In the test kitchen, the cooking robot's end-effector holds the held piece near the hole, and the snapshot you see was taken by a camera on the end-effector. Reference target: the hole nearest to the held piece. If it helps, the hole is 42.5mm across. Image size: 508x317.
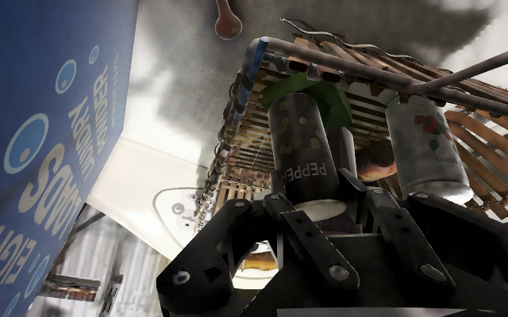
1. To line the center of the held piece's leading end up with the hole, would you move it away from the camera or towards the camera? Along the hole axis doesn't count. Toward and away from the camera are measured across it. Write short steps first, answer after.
Leading end at (291, 109), hole at (308, 115)
Gap along the axis ≈ 9.1 mm
Pushed straight in, it lands at (292, 101)
Its miss has a component of 13.9 px towards the camera
Scale that way ≈ 0.8 px/mm
Offset = 13.9 / 0.8 = 17.4 mm
Answer: away

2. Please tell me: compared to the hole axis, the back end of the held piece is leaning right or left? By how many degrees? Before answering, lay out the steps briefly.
Leading end at (291, 109)
50 mm back along its center line: (303, 160)
If it were straight, that would be at (289, 159)
The difference has a component of 14.1 px right
At about 1.39 px/mm, that's 14.1 / 1.39 = 10.1 mm
Its back end leans asin(10.1 / 50) = 12° that way, so its leading end points left
Answer: right, 12°

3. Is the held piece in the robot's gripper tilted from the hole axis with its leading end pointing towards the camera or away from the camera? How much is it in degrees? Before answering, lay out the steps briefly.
If it were straight, the held piece would be seen about 46° from end-on
It's seen about 50° from end-on
Its back end leans 50 - 46 = 4° away from the camera, so its leading end points towards the camera
Answer: towards, 4°
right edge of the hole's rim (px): (333, 114)
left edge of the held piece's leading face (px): (267, 113)
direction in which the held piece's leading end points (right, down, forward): [-0.09, -0.86, 0.50]
